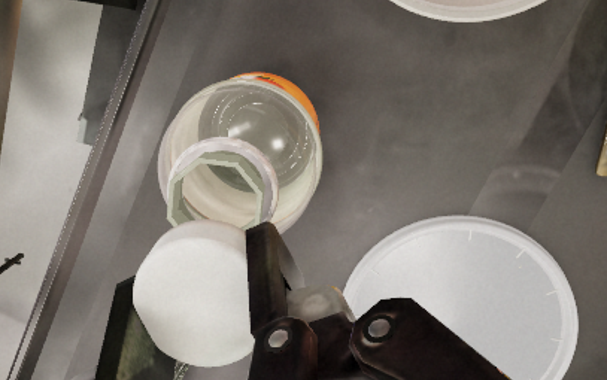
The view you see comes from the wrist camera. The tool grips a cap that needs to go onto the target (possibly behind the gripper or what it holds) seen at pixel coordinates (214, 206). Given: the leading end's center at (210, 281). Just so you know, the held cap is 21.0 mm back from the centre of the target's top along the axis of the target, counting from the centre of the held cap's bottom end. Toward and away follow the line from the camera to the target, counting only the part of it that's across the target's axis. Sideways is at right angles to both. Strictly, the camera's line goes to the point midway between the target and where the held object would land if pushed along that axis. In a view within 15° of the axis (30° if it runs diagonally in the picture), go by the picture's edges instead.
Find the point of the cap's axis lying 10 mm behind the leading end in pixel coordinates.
(202, 298)
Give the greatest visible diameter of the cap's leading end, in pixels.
133
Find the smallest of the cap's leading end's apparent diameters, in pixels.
119
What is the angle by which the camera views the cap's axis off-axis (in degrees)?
27
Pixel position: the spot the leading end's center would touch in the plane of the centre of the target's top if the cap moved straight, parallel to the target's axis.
(222, 254)
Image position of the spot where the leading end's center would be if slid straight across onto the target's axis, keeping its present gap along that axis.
(201, 227)
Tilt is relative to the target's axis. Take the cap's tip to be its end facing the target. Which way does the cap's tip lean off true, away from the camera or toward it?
Toward
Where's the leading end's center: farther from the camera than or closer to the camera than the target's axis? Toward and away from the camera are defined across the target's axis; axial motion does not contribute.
farther
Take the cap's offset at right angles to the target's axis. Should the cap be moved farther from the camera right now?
No
